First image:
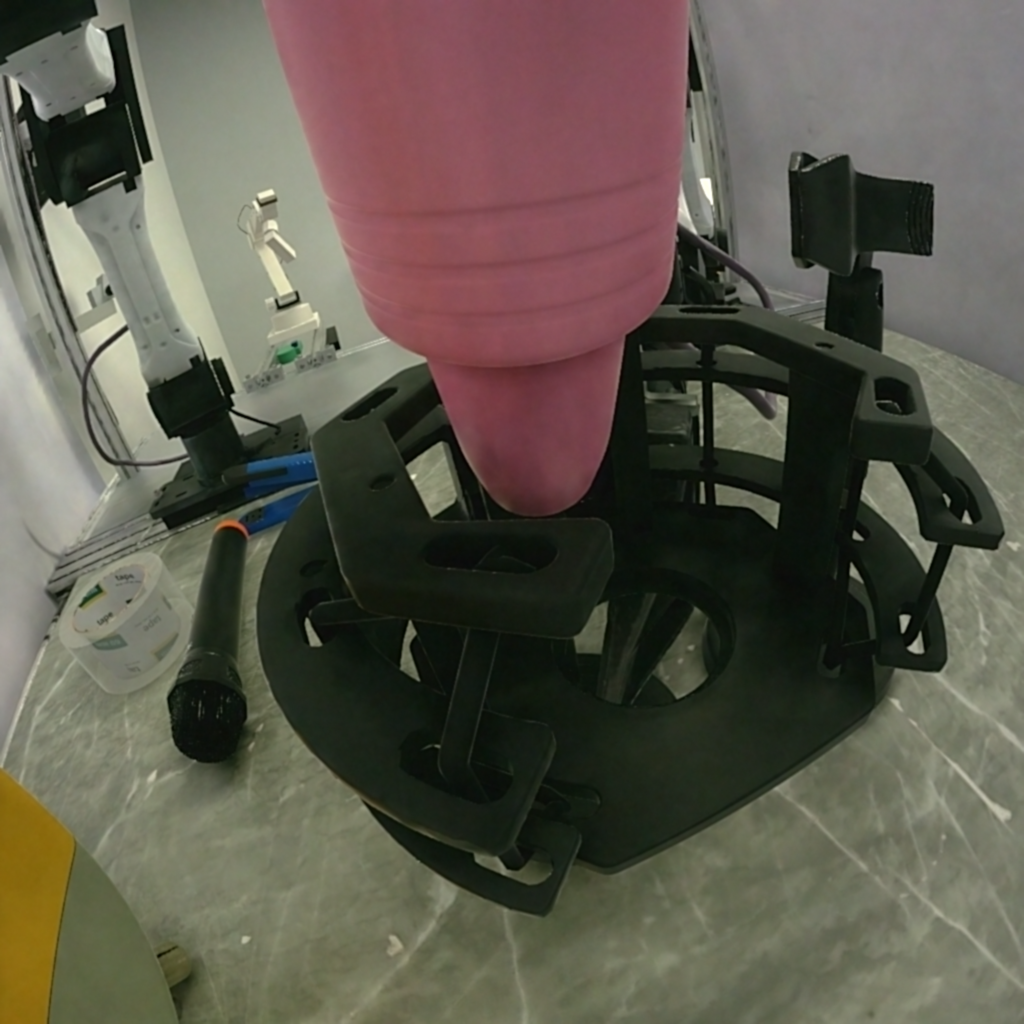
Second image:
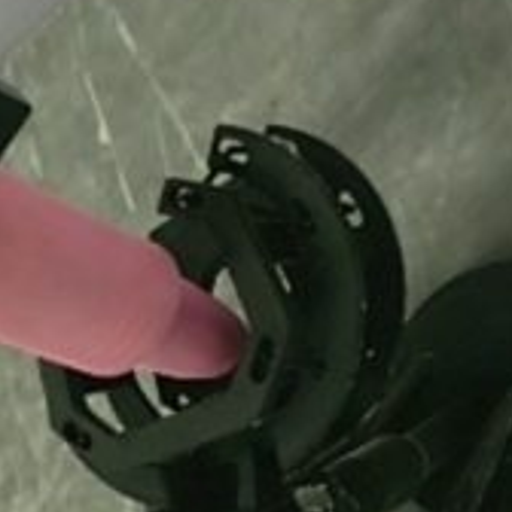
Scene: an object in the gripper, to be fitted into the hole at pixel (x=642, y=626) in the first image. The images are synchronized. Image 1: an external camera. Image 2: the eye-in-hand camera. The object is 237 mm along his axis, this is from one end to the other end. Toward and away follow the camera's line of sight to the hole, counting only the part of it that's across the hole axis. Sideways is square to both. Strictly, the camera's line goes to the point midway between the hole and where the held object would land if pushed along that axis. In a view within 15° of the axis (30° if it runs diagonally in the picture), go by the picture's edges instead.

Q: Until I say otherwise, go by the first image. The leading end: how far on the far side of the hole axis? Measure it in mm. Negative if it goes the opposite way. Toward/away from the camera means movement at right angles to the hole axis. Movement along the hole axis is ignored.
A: 8.3
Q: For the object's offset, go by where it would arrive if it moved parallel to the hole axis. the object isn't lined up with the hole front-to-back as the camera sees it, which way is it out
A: back, away from the camera
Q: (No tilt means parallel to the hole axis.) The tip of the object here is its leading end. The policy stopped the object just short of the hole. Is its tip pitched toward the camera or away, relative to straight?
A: Its tip is pitched away from the camera.
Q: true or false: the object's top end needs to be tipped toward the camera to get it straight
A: false
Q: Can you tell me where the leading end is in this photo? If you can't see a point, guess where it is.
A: (539, 475)
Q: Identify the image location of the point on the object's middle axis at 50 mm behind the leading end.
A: (499, 141)
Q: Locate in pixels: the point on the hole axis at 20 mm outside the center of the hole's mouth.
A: (637, 537)
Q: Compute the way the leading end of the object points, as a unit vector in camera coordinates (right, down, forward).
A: [0.11, 0.55, 0.83]
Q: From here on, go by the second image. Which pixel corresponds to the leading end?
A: (222, 346)
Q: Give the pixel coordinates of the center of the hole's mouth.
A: (241, 304)
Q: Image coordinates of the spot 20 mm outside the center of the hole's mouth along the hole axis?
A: (199, 312)
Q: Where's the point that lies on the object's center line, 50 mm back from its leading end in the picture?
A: (82, 291)
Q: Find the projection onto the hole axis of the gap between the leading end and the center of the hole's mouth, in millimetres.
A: 27.9 mm
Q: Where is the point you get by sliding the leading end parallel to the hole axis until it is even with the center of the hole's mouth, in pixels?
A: (281, 331)
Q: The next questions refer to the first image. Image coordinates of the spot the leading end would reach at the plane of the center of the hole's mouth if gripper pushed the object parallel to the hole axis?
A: (564, 602)
